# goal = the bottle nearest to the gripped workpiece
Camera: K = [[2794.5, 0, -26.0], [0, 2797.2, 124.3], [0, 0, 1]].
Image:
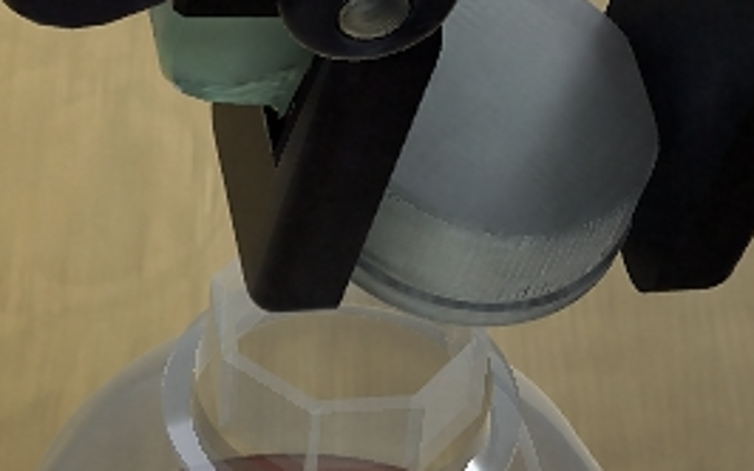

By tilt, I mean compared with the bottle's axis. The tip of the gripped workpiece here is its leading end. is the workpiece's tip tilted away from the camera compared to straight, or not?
yes
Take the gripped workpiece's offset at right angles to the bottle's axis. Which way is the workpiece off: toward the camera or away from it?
Away from the camera, 7.6 mm.
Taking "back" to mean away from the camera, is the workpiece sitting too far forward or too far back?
too far back
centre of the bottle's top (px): (348, 311)
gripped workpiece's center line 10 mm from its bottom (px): (485, 107)
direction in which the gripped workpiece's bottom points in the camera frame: [-0.11, 0.56, 0.82]
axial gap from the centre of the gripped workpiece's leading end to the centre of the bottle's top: 9.3 mm
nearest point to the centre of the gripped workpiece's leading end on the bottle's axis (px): (355, 231)
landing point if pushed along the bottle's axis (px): (444, 256)
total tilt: 15°
